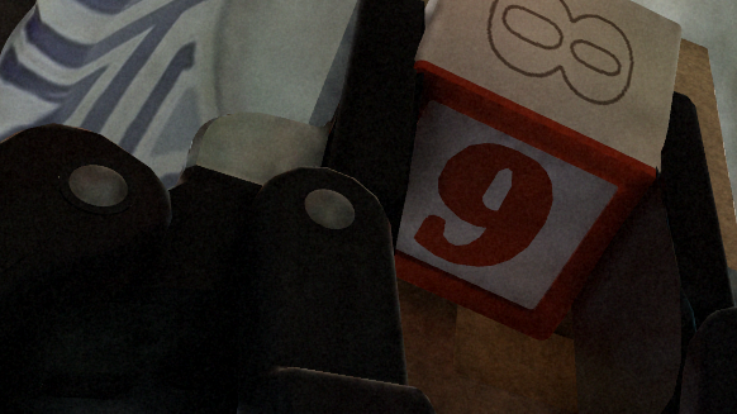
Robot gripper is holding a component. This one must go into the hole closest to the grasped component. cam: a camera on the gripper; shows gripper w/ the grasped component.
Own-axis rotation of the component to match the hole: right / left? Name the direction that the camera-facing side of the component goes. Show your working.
Across its leading end, its midline runs from [352, 160] to [564, 257]
Matched to the hole, that would run from [349, 170] to [566, 247]
So it's rolled about 7° left
Answer: Right
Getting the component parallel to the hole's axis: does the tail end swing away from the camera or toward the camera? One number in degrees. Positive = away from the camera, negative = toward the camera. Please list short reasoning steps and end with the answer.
Leading end at [459, 209]
20 mm back along its center line: [527, 97]
If it were straight, that would be at [527, 88]
The difference has a component of 7.5 px toward the camera
At about 4.7 px/mm, that's 7.5 / 4.7 = 1.6 mm
Its tail end leans asin(1.6 / 20) = 5° that way, so its leading end points away from the camera
Answer: 5
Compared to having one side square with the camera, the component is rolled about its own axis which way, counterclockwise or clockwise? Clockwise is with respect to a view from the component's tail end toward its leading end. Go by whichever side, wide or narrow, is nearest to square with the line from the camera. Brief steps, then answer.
Across its leading end, its midline runs from [352, 160] to [564, 257]
Square to the camera, that would run from [358, 148] to [560, 270]
So it's rolled about 10° counterclockwise
Answer: Counterclockwise
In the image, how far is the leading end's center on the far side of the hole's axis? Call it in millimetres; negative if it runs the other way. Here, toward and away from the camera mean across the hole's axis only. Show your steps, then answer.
Leading end at [459, 209], hole at [572, 316]
Gap along the axis ≈ 4.1 mm
Pushed straight in, it lands at [446, 232]
Its miss has a component of 4.6 px away from the camera
Scale that way ≈ 5.16 px/mm
Offset = 4.6 / 5.16 = 0.9 mm
Answer: 0.9
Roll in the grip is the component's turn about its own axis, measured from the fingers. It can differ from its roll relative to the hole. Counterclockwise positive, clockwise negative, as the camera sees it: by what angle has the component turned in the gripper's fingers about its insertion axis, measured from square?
-8°
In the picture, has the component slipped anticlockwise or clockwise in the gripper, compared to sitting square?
clockwise
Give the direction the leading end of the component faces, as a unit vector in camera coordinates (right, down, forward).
[-0.42, 0.70, 0.58]
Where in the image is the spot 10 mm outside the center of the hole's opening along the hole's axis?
[608, 260]
